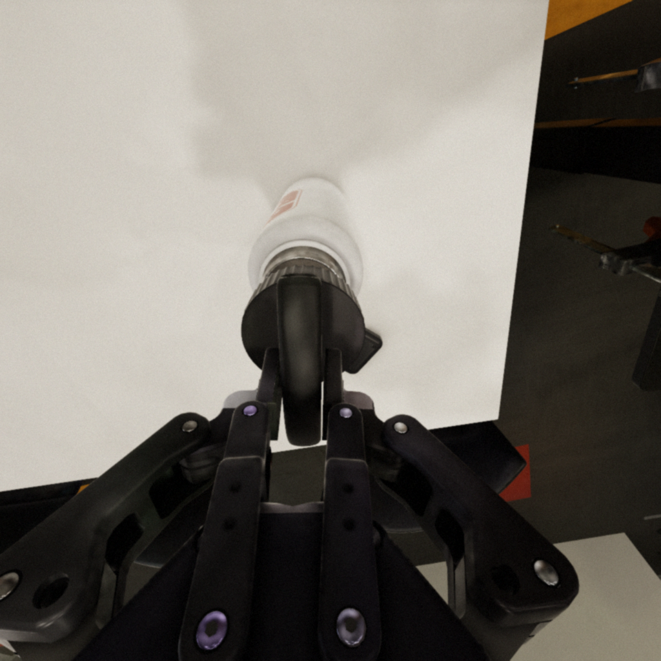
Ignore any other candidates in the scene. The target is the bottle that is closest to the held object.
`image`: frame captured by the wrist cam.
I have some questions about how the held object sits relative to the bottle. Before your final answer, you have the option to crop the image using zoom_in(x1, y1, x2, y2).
zoom_in(130, 170, 410, 450)
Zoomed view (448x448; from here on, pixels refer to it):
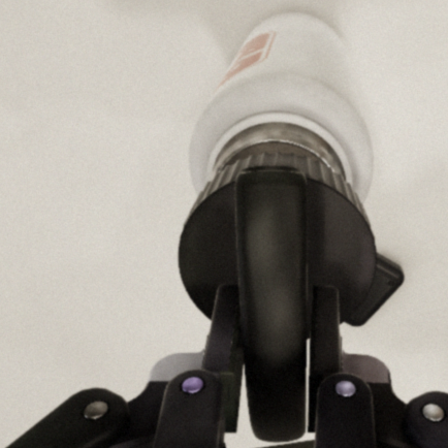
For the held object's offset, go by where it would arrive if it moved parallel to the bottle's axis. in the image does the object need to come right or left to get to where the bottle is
left
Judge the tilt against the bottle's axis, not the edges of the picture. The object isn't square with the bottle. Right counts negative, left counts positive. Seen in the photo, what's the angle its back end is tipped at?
-1.6°
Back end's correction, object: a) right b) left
b
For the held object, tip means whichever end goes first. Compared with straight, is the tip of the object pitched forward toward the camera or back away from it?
The tip is pitched back away from the camera.
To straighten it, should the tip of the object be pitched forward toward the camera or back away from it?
The tip should be pitched forward toward the camera.
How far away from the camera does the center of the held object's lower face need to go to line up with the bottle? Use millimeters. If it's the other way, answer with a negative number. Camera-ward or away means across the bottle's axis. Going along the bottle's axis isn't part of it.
0
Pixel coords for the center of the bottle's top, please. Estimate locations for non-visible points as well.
(276,203)
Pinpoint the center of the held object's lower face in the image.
(279,236)
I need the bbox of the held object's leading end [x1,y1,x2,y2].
[190, 151, 367, 308]
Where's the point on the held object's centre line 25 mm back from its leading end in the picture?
(278,271)
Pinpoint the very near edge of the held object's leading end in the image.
(290,151)
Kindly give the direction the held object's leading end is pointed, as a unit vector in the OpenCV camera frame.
[-0.05, -0.51, 0.86]
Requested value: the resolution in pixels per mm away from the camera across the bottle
2.1
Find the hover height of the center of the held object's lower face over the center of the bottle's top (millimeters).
27
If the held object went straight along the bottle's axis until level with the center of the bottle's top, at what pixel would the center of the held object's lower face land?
(283,204)
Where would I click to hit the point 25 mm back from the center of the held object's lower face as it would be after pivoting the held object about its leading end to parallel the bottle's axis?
(275,274)
